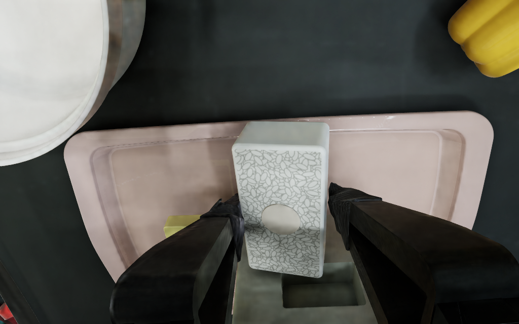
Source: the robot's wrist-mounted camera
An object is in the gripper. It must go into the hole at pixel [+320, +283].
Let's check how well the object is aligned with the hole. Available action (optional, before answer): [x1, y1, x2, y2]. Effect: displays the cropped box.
[160, 34, 450, 324]
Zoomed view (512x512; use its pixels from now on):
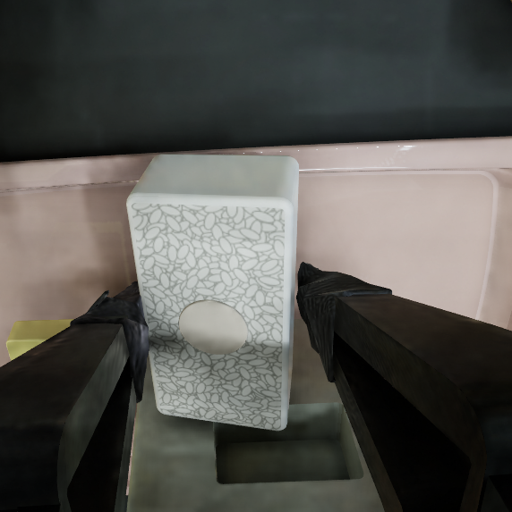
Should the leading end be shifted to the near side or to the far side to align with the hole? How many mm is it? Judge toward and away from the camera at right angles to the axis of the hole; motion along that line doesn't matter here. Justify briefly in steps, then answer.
Leading end at (227, 393), hole at (283, 440)
Gap along the axis ≈ 2.9 mm
Pushed straight in, it lands at (227, 399)
Its miss has a component of 39.7 px to the far side
Scale that way ≈ 2.9 px/mm
Offset = 39.7 / 2.9 = 13.7 mm
Answer: near side, 13.7 mm
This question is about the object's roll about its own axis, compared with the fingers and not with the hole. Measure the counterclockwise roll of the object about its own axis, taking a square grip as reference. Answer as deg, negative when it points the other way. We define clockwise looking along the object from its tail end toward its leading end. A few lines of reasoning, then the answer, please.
Across its leading end, its midline runs from (169, 385) to (288, 400)
Square in the fingers, that would run from (167, 397) to (287, 388)
So it's rolled about 15° clockwise
Answer: -15
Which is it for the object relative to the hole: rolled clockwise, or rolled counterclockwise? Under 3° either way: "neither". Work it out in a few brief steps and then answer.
Across its leading end, its midline runs from (169, 385) to (288, 400)
Matched to the hole, that would run from (167, 396) to (287, 390)
So it's rolled about 13° clockwise
Answer: clockwise
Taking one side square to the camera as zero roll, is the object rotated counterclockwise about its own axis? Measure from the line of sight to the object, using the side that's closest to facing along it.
no
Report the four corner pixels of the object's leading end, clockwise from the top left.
(178, 358), (291, 370), (285, 434), (158, 417)
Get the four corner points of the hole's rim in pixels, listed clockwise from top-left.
(212, 408), (342, 402), (365, 478), (215, 484)
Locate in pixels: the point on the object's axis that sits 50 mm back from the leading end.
(217, 250)
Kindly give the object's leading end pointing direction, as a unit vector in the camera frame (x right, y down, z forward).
[0.09, 0.85, 0.51]
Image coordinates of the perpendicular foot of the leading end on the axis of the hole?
(283, 433)
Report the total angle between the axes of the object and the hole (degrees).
0°
